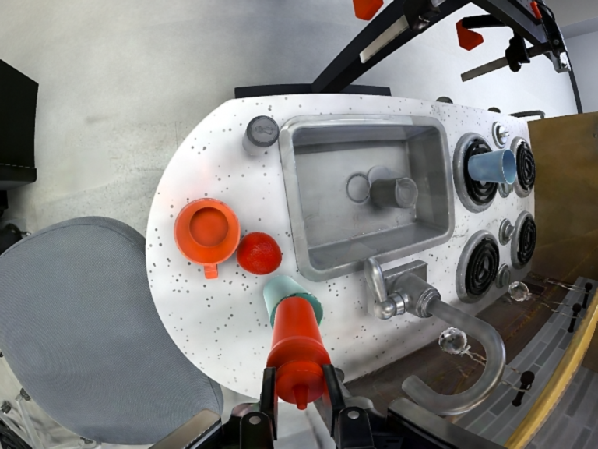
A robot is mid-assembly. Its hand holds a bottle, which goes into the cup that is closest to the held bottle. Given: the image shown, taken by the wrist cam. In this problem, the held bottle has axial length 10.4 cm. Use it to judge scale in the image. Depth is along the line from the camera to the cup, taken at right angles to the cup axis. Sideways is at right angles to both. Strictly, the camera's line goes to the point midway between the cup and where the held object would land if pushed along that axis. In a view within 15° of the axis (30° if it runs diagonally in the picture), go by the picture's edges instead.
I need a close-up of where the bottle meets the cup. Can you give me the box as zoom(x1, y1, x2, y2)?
zoom(220, 250, 400, 430)
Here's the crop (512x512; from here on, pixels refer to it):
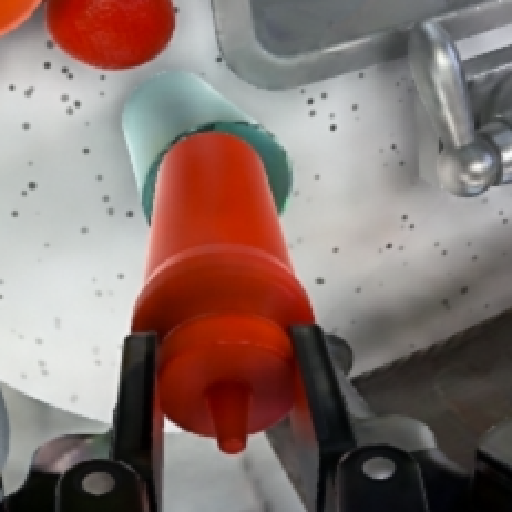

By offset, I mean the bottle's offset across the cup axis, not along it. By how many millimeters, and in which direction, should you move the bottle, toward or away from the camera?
11 mm away from the camera

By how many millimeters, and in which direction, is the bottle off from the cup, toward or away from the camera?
11 mm toward the camera
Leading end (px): x=211, y=178
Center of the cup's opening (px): x=219, y=191
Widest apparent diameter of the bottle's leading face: 107 px
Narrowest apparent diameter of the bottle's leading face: 93 px
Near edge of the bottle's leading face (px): x=184, y=136
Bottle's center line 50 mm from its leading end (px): x=218, y=275
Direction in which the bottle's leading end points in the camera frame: [-0.05, -0.14, 0.99]
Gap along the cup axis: 9 mm
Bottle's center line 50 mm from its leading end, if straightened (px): x=271, y=266
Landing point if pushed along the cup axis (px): x=203, y=166
